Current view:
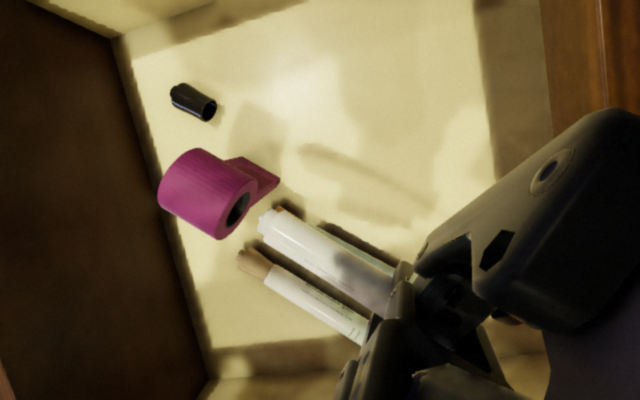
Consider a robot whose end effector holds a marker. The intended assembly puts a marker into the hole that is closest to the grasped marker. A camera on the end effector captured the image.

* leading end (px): (259, 216)
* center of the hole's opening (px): (238, 209)
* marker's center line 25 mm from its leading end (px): (300, 242)
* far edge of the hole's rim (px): (242, 212)
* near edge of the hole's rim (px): (233, 207)
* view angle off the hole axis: 73.4°

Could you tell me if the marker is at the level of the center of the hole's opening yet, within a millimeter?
no
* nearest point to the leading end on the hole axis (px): (259, 222)
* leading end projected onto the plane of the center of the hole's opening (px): (237, 203)

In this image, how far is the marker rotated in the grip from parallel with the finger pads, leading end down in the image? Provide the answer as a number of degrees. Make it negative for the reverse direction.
-0.8

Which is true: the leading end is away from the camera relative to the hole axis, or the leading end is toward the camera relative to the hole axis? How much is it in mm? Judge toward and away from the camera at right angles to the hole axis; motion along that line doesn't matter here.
6.7 mm toward

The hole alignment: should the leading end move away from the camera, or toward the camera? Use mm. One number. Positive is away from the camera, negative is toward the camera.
+6.7

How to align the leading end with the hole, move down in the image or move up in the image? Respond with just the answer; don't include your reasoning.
down

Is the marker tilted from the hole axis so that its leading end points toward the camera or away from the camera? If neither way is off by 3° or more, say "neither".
away

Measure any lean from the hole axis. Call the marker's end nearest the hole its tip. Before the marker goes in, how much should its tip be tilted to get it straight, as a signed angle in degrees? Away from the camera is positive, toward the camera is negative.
-9.2°

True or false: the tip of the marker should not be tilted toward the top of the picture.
True

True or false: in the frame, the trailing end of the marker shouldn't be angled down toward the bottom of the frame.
True
